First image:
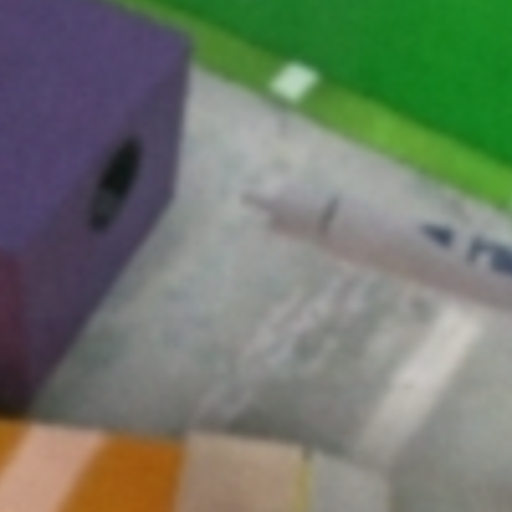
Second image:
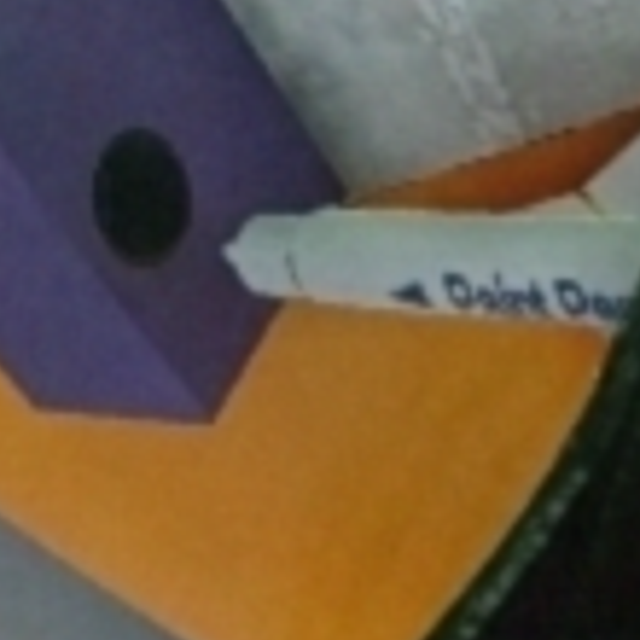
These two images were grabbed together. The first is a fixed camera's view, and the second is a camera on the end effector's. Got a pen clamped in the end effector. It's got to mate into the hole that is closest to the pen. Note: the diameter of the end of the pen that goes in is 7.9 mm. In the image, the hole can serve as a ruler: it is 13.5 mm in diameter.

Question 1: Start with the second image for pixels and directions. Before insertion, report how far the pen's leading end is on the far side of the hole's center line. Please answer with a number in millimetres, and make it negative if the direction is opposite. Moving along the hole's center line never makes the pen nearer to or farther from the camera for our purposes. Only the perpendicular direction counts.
-6
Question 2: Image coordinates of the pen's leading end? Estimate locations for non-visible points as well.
[229, 251]
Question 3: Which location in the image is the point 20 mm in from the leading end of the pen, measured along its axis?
[367, 261]
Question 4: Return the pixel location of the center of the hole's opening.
[143, 198]
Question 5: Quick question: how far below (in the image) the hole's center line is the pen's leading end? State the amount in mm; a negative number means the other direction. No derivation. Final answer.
6
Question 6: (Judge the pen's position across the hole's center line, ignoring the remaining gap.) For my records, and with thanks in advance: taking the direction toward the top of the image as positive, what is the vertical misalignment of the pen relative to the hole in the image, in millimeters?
-6 mm
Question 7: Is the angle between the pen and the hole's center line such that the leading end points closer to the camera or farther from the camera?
Farther
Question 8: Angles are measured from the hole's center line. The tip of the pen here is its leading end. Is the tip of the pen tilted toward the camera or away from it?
away
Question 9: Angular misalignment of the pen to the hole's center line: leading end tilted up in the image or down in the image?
Up
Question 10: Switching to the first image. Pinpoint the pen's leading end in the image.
[240, 194]
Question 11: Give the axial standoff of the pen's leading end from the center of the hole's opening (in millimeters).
19
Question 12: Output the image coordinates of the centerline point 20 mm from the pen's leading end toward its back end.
[374, 235]
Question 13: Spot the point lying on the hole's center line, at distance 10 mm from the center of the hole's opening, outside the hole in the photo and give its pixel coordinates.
[178, 210]
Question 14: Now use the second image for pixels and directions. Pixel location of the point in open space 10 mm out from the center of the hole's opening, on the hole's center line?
[207, 196]
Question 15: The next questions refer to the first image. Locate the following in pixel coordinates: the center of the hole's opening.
[116, 184]
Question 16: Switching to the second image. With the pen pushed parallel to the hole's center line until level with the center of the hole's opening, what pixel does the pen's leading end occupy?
[104, 250]
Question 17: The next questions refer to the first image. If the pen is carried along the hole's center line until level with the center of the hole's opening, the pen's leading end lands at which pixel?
[119, 142]
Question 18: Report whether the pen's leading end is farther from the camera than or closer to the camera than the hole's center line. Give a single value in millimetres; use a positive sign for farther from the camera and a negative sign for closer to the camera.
-6
